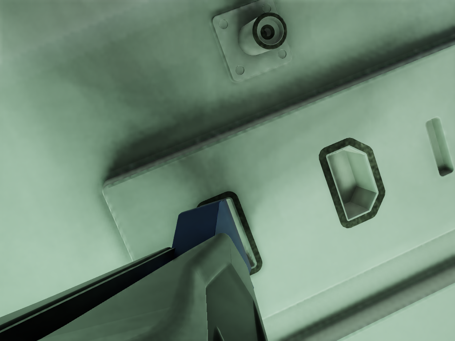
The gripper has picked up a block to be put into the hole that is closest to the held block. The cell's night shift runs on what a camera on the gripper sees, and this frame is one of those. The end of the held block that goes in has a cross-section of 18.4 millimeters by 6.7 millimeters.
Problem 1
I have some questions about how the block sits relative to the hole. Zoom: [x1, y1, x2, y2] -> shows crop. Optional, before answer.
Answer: [130, 160, 290, 320]
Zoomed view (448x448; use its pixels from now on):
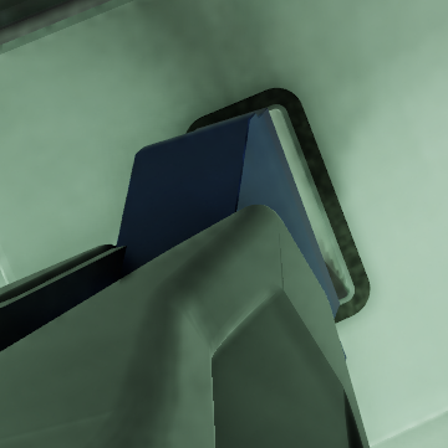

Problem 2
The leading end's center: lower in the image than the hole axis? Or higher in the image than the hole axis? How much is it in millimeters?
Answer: Higher, 2.6 mm

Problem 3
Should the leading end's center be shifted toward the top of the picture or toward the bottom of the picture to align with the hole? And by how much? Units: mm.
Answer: Down, 2.6 mm

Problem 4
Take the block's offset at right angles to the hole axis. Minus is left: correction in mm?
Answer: 2.8 mm

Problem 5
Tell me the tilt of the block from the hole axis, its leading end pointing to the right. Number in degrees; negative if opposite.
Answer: 24
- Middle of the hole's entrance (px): (278, 218)
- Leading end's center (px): (268, 217)
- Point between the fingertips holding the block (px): (204, 272)
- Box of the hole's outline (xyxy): [205, 109, 348, 323]
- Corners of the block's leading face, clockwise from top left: (195, 129), (267, 105), (340, 304), (268, 325)
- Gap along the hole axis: 8.5 mm
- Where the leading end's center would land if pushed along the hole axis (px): (248, 192)
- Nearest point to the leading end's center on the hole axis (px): (299, 244)
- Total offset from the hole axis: 3.8 mm
